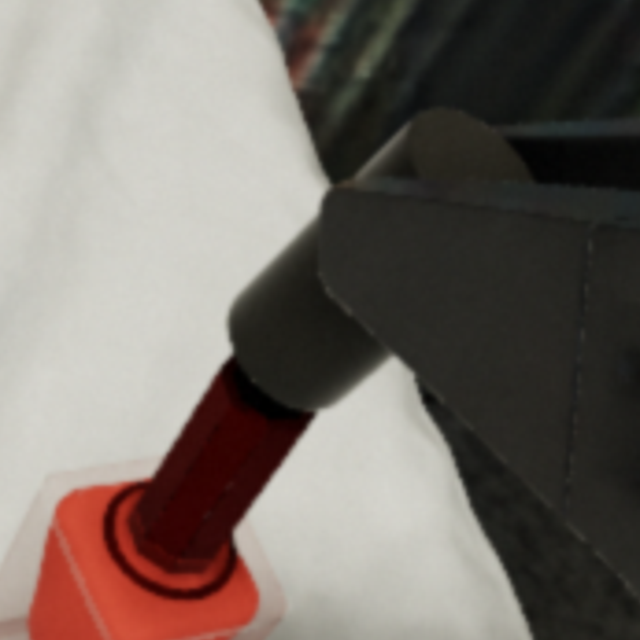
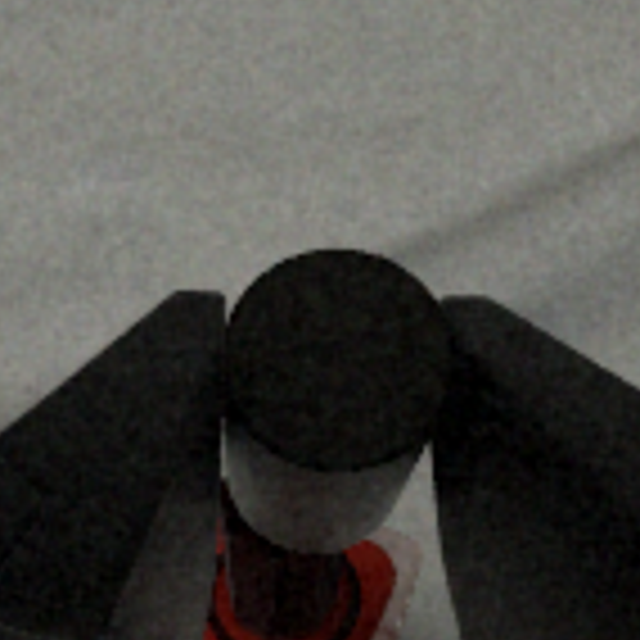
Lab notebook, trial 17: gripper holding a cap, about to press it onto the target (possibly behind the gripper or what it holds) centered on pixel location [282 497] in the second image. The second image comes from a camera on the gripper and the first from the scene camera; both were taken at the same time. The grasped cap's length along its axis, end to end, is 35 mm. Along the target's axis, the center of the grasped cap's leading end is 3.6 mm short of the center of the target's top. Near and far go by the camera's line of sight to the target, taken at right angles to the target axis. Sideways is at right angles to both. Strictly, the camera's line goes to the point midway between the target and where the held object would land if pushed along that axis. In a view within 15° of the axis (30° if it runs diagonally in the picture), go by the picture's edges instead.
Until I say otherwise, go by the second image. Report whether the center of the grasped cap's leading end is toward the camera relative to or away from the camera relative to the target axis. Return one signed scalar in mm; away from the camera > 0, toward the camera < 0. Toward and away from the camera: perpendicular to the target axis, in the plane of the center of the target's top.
2
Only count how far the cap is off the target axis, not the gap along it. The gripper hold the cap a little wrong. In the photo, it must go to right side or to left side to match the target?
Left side
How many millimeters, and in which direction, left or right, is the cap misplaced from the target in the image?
3 mm, right
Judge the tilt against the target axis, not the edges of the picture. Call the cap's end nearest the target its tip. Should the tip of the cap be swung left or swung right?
It should be swung right.
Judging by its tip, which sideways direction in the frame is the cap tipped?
Left
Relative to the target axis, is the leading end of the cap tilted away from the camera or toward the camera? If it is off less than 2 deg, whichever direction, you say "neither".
away
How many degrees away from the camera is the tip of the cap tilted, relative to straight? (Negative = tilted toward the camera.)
9.6°
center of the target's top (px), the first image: (271, 387)
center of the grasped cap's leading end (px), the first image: (289, 347)
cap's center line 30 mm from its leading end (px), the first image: (450, 198)
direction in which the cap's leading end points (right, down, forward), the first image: [-0.56, 0.39, 0.73]
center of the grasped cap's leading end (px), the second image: (315, 466)
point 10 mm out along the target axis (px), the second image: (283, 457)
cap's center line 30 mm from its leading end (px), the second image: (335, 374)
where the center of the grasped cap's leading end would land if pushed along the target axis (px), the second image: (314, 480)
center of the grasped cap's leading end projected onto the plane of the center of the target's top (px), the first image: (276, 366)
